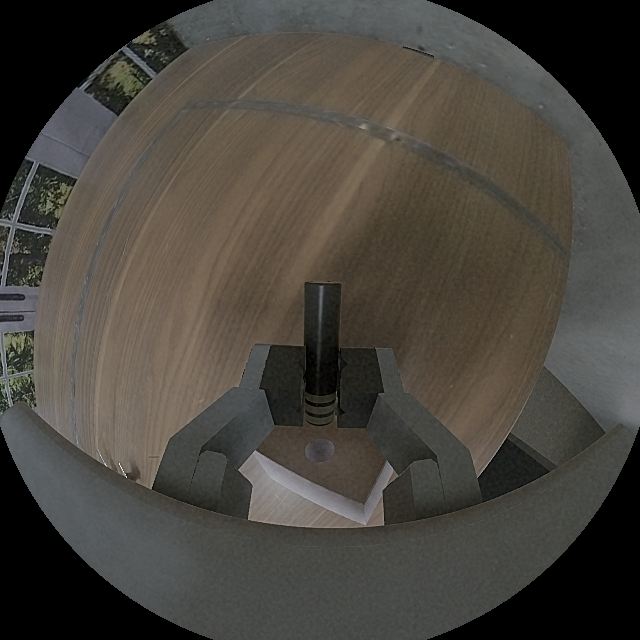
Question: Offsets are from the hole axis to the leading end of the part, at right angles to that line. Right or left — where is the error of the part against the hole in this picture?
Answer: Right
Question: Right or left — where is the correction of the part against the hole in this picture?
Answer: Left
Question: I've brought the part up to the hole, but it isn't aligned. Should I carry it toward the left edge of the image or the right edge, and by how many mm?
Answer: The left edge, 3 mm
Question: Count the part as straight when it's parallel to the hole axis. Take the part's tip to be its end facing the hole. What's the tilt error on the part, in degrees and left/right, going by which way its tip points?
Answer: 13.4° left
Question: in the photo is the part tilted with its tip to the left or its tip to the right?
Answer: left
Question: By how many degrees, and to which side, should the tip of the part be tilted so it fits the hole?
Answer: 13.4° to the right
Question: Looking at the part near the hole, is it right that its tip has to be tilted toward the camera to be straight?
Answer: No
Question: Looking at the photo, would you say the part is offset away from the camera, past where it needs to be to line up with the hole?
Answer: Yes
